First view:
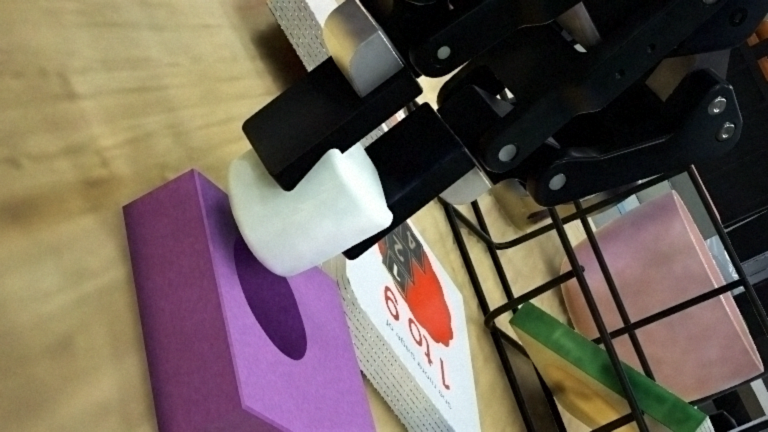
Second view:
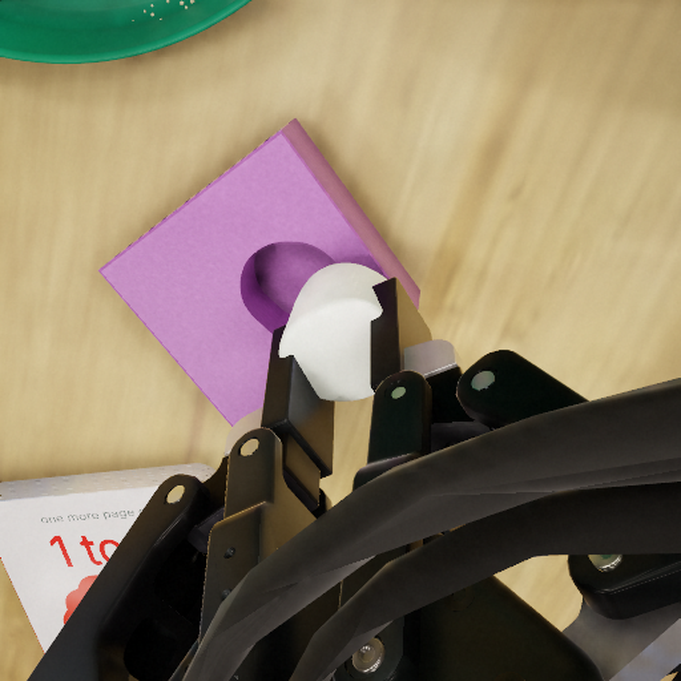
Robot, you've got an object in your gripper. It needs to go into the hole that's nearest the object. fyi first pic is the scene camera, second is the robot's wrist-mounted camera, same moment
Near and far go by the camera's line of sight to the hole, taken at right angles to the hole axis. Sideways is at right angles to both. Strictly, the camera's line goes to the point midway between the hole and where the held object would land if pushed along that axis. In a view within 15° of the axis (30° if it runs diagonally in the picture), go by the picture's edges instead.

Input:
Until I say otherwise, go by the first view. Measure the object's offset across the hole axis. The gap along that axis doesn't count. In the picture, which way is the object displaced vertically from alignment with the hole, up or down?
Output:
Up
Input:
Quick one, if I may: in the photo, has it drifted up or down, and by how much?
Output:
Up, 16.9 mm
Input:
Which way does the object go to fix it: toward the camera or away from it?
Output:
Away from the camera, 4.0 mm.
